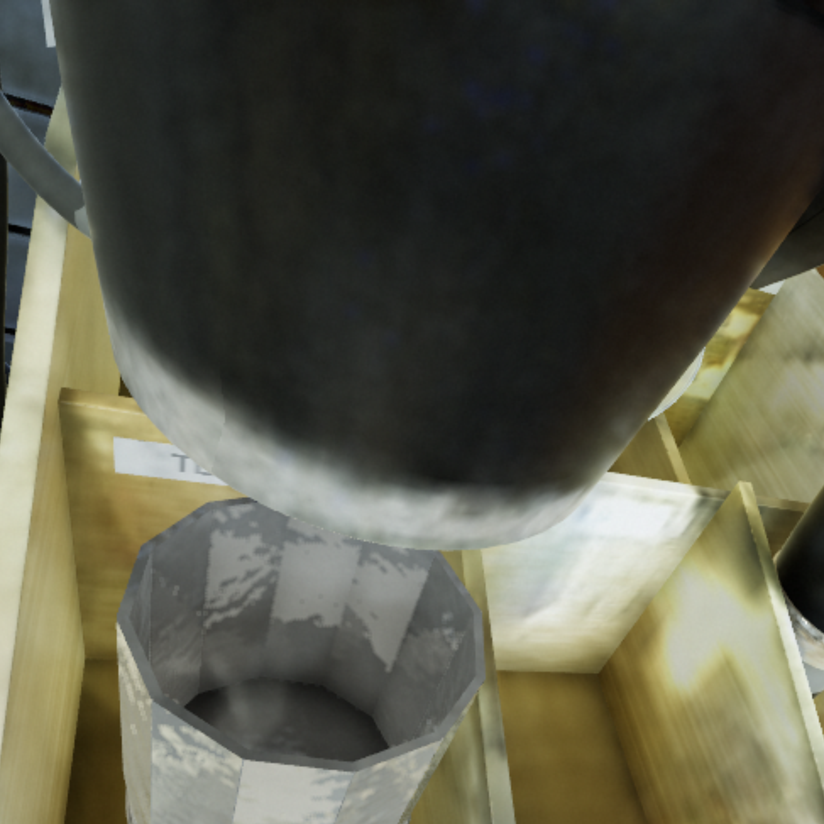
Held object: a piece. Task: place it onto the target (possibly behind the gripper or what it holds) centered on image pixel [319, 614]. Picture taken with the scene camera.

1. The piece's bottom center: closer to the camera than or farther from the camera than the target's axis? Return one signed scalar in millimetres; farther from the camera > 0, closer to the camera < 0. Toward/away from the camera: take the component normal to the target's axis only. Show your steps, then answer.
Bottom at (378, 381), target at (319, 614)
Gap along the axis ≈ 36.3 mm
Pushed straight on, it lands at (323, 602)
Its miss has a component of 11.7 px farther from the camera
Scale that way ≈ 5.38 px/mm
Offset = 11.7 / 5.38 = 2.2 mm
Answer: 2.2

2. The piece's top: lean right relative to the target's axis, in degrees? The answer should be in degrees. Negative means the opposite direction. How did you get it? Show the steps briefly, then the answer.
Bottom at (378, 381)
30 mm back along its center line: (470, 54)
If it were straight, that would be at (462, 50)
The difference has a component of 9.2 px right
At about 13.54 px/mm, that's 9.2 / 13.54 = 0.7 mm
Its top leans asin(0.7 / 30) = 1° that way, so its bottom points left
Answer: 1

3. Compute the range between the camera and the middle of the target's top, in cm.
10.9 cm
